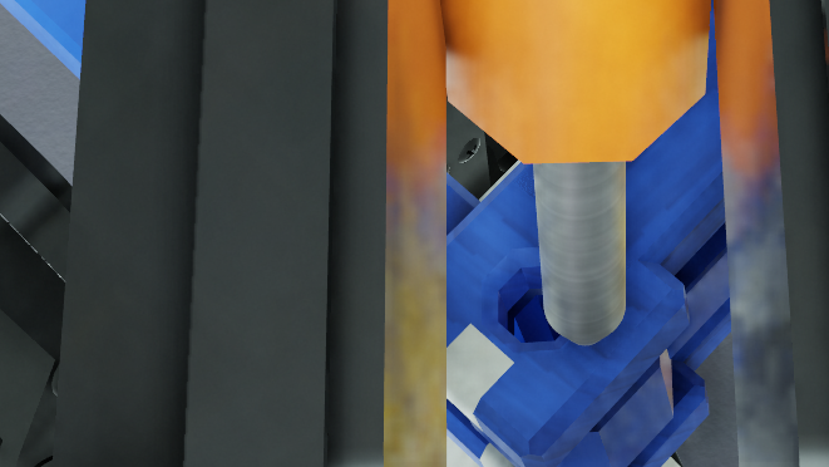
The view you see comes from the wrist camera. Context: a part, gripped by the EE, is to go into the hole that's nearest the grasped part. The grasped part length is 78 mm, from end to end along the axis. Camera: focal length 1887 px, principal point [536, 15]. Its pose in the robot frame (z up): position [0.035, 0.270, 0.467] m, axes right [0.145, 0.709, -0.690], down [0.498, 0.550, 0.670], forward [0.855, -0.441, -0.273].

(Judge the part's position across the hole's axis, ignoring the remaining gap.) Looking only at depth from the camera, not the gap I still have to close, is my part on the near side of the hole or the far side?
It's on the near side.
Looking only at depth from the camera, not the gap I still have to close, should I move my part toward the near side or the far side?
Toward the far side.
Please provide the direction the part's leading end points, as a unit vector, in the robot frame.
[0.99, -0.01, 0.14]
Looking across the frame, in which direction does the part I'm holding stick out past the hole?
To the right.
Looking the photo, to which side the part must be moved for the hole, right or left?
Left
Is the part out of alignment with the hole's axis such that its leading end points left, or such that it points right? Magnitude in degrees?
Left, 7 deg
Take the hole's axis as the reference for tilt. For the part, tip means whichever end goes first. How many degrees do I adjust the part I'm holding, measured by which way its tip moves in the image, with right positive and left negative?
7°
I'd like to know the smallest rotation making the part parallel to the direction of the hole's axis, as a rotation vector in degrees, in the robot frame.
[0, 8, 1]
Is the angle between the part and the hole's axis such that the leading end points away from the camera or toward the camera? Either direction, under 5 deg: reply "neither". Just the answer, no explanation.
neither
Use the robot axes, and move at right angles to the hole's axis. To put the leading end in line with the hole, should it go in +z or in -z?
-z
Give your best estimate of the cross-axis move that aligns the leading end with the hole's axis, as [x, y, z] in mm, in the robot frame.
[0.0, -7.7, -0.8]
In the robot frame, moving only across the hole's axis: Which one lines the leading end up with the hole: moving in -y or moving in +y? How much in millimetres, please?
-y, 7.7 mm
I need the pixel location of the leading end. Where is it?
[585, 328]
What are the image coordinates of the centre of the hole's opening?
[535, 298]
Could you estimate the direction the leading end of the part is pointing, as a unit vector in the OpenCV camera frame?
[0.04, 0.58, 0.81]
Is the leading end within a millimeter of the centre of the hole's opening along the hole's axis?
No
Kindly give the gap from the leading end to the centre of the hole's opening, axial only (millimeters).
8.2 mm
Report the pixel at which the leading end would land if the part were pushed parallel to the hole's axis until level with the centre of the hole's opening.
[598, 366]
